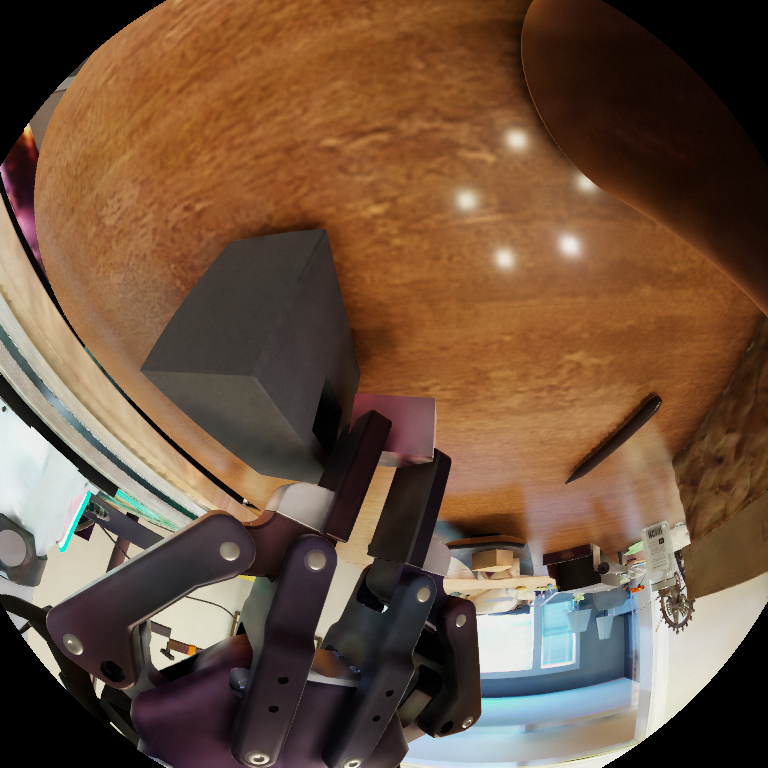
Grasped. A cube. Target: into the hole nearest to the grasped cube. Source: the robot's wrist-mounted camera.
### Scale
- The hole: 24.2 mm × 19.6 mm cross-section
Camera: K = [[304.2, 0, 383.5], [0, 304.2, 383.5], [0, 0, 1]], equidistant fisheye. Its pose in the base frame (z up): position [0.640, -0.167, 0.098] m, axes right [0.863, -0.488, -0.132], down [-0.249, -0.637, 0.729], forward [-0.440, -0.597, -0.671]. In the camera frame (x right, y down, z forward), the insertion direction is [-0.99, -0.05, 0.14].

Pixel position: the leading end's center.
[358, 431]

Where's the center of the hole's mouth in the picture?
[329, 419]

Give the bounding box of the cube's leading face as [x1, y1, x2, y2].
[346, 393, 367, 464]

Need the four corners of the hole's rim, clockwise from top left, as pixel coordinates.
[326, 373], [342, 411], [331, 460], [311, 430]

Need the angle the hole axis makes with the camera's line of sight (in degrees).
72

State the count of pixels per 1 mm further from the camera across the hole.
0.9

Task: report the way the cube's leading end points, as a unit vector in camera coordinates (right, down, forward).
[-0.99, -0.04, 0.16]

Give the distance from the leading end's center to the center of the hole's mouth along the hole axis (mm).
8.3

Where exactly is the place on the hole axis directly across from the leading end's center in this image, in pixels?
[353, 421]

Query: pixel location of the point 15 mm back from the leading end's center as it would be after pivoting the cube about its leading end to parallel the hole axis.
[401, 434]

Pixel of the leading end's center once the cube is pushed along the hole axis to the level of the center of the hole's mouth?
[335, 429]

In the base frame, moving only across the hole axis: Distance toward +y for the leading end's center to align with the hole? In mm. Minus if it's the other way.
7.3

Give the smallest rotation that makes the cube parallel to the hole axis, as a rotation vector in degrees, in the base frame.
[0, 0, -1]

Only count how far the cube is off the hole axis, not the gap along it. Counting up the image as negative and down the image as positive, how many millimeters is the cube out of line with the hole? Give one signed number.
+3.0 mm

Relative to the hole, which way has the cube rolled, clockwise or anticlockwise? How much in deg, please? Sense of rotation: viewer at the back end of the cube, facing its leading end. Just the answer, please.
6° anticlockwise

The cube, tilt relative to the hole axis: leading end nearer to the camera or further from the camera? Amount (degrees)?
1° further

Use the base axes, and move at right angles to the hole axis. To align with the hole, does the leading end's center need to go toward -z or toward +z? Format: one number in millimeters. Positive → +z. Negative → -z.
1.9

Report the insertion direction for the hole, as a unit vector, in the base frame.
[-0.90, 0.43, 0.00]

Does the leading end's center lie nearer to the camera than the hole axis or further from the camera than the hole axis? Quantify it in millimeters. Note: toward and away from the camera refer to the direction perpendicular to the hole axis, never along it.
7.8 mm further

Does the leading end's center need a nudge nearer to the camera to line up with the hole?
yes

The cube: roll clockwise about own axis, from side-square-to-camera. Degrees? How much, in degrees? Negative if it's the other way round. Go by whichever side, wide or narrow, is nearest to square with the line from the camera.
19
